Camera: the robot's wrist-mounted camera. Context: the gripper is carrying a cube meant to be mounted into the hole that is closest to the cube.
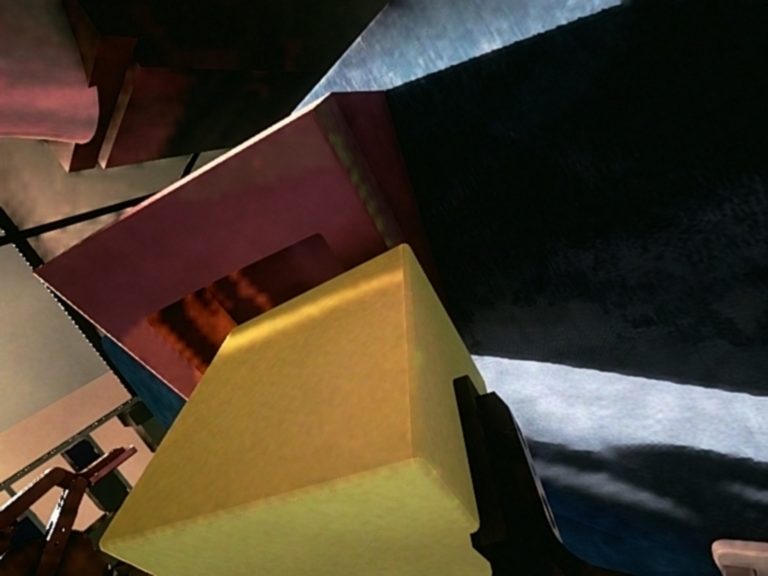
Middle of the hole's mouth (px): (287,351)
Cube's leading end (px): (363,358)
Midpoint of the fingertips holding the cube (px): (351,434)
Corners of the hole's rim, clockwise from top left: (137,320), (318,229), (414,378), (265,434)
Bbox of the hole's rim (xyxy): [137, 229, 414, 434]
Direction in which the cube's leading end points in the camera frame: [0.01, -0.54, 0.84]
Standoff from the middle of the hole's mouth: 2.5 mm
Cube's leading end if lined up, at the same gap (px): (285,356)
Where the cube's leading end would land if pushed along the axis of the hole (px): (363,353)
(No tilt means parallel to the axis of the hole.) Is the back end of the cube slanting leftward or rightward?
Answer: It slants leftward.
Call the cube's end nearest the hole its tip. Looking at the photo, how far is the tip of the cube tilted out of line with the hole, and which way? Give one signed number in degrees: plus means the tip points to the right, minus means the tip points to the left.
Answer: 3°
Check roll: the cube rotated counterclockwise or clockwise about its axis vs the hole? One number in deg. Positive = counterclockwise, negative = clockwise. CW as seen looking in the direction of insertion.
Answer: 2
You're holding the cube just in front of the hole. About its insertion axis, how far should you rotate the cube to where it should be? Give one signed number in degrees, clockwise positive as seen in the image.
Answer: +2°
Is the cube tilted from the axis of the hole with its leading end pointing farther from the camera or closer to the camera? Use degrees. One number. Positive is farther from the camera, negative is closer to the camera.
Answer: -1
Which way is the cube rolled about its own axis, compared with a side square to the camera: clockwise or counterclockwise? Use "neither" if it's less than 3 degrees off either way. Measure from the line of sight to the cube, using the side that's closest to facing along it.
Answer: Counterclockwise
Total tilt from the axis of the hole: 3 degrees
